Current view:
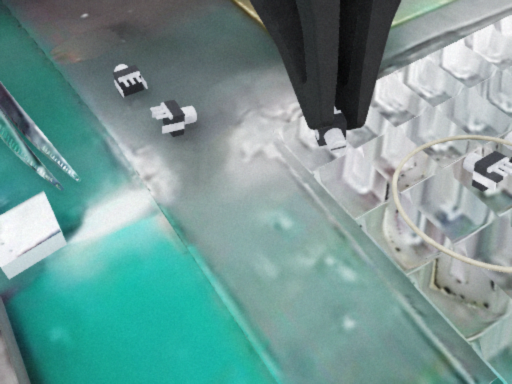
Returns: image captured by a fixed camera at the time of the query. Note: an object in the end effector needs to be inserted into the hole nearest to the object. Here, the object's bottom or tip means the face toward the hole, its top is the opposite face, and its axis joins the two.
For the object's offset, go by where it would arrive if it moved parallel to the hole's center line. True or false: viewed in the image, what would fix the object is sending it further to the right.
False
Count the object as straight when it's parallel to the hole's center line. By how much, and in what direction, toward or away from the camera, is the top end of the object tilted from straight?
6° toward the camera
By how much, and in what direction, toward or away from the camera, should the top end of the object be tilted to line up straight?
6° away from the camera
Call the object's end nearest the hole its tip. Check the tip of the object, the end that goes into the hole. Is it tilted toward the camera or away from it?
Away from it
